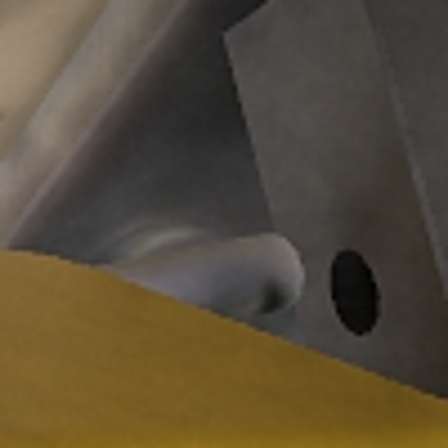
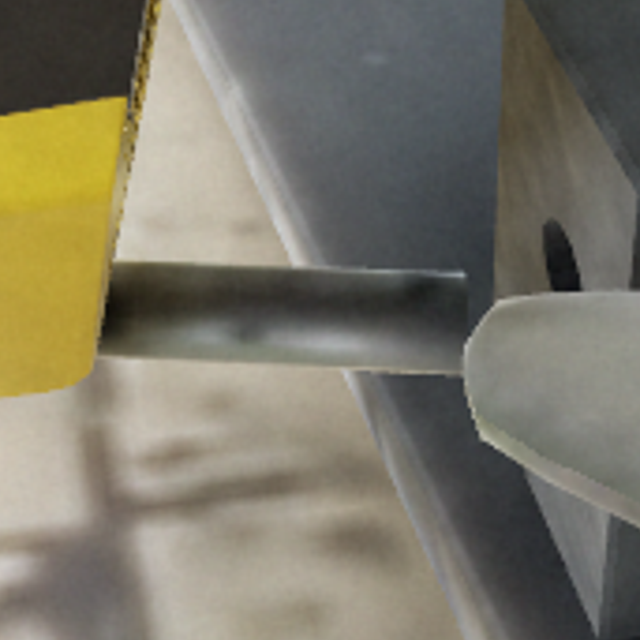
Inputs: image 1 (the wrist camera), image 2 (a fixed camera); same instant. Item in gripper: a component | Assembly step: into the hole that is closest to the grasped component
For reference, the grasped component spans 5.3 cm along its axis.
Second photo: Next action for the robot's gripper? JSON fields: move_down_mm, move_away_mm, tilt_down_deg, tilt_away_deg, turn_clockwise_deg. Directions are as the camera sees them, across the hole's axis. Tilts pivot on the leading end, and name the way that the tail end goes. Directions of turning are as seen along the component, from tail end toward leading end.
{"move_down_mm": -2.0, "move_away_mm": -1.7, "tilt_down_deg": 12, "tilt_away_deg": -9, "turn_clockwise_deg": 0}
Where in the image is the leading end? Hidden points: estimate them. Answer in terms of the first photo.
[272, 272]
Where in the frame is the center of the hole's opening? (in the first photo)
[353, 292]
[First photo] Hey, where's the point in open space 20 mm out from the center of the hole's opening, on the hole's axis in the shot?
[108, 344]
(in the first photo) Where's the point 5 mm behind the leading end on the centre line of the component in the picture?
[222, 283]
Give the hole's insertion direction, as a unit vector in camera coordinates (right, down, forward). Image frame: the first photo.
[0.88, -0.13, 0.45]
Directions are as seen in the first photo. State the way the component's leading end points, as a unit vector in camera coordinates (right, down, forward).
[0.74, -0.08, 0.67]
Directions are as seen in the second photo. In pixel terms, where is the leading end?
[464, 323]
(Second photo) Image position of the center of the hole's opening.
[562, 273]
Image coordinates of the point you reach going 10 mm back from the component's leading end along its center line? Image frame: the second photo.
[295, 316]
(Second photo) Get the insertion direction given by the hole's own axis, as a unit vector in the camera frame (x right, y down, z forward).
[0.99, -0.17, -0.02]
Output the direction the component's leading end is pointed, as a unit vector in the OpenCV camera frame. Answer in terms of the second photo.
[0.98, 0.01, -0.20]
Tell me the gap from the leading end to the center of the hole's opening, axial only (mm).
6.0
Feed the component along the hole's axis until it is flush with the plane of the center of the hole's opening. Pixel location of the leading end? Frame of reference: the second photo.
[562, 307]
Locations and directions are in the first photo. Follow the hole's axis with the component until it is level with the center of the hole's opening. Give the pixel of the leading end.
[342, 258]
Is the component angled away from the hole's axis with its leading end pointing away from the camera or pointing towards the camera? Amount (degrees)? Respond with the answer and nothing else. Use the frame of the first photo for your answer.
15° away
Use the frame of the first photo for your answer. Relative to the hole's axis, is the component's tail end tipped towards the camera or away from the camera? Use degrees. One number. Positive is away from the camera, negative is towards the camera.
-15
